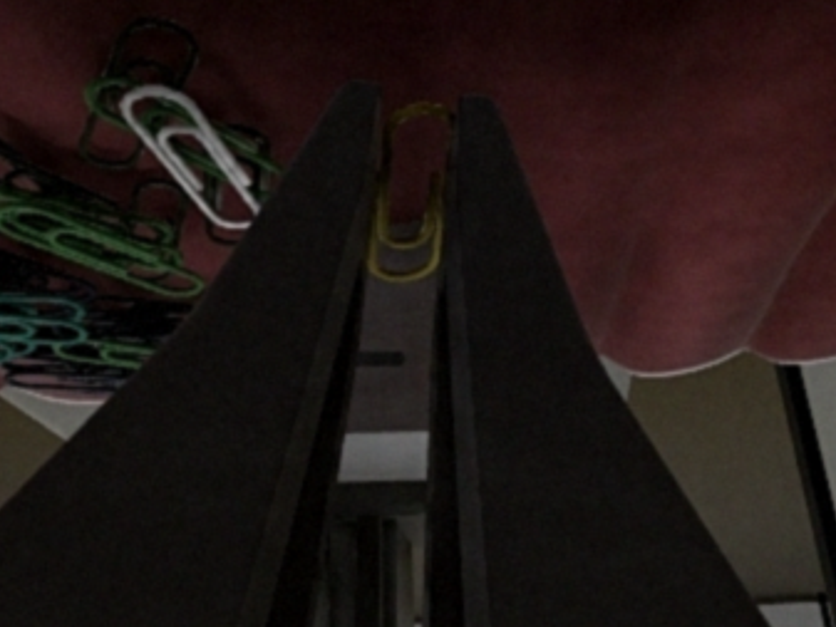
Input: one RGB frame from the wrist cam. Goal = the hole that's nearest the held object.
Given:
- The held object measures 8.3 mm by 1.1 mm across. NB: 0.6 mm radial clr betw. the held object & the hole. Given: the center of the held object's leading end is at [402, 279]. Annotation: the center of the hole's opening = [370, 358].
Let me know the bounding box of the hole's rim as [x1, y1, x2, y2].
[334, 351, 405, 366]

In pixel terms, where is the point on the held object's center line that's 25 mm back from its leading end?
[415, 137]

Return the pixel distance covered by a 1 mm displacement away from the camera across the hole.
6.9

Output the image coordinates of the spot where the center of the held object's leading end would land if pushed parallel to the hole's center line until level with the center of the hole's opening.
[396, 359]

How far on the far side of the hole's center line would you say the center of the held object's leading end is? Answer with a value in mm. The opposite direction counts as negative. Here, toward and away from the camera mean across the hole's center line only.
0.0

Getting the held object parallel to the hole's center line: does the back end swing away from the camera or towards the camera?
Towards

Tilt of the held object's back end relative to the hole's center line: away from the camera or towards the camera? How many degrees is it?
Away, 4°

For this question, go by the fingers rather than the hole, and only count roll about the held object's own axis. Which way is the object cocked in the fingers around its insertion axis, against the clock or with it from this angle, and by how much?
Against the clock, 10°

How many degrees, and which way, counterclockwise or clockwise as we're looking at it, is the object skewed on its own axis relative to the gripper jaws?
10 degrees counterclockwise

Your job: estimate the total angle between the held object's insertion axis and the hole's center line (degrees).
4°
